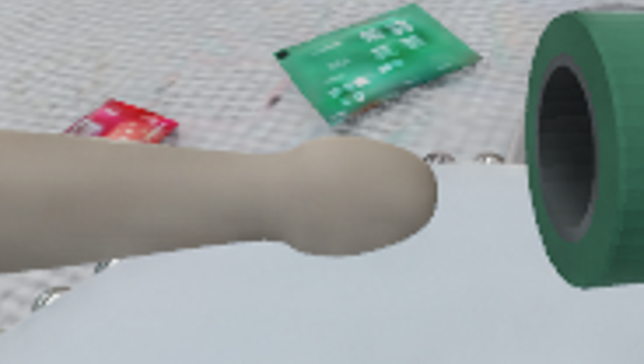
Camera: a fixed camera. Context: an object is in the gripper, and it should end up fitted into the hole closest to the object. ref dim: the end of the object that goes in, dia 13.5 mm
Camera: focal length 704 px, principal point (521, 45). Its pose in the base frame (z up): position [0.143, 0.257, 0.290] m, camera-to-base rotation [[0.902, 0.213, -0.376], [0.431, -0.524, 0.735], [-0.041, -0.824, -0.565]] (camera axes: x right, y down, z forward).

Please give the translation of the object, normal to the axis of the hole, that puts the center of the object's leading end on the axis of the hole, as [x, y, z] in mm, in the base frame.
[3.1, -1.0, 8.6]
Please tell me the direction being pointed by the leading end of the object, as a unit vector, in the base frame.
[0.79, 0.58, -0.21]
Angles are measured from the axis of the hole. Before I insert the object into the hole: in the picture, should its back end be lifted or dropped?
Dropped
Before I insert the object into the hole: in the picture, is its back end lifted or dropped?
Lifted
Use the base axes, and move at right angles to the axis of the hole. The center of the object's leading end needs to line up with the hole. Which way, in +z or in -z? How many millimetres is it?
+z, 8.6 mm
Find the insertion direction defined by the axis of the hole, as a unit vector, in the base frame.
[0.76, 0.62, -0.20]
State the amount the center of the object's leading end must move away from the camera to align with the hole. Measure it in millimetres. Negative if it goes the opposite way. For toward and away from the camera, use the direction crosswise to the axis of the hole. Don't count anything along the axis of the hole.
-8.0
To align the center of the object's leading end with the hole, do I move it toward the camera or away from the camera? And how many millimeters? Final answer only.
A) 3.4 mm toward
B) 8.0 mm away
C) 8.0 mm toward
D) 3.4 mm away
C
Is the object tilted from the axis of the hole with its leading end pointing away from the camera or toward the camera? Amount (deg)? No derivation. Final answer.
toward, 2 degrees
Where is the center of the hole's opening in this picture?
(563, 146)
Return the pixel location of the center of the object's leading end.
(437, 193)
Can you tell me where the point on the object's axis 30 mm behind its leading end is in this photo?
(156, 198)
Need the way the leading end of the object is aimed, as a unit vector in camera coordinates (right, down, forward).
[0.97, 0.03, 0.24]
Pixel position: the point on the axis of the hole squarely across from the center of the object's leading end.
(448, 152)
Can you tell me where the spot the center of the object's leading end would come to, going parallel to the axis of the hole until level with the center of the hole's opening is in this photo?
(543, 187)
